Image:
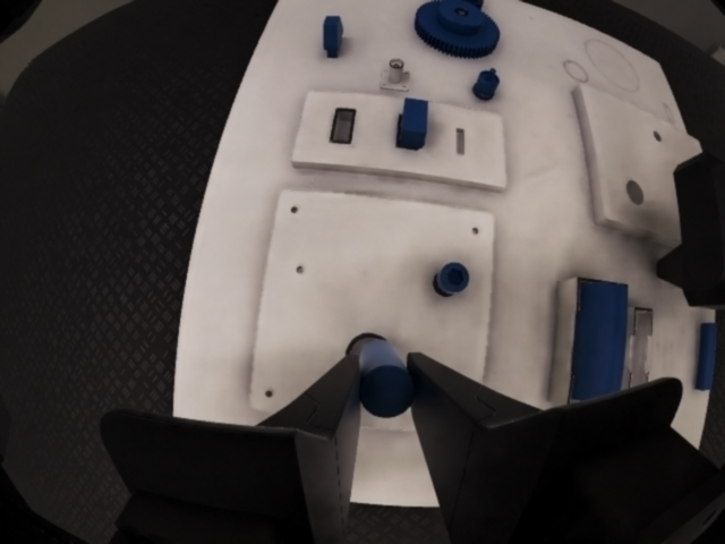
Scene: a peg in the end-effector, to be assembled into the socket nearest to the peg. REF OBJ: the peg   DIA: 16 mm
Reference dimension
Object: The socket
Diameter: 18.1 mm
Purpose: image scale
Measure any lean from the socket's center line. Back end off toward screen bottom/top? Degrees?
Toward screen bottom, 6°
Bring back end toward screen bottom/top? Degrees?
Toward screen top, 6°
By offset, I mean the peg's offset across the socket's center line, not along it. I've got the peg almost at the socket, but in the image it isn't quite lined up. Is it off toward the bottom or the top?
top
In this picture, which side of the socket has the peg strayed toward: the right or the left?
It has strayed toward the right.
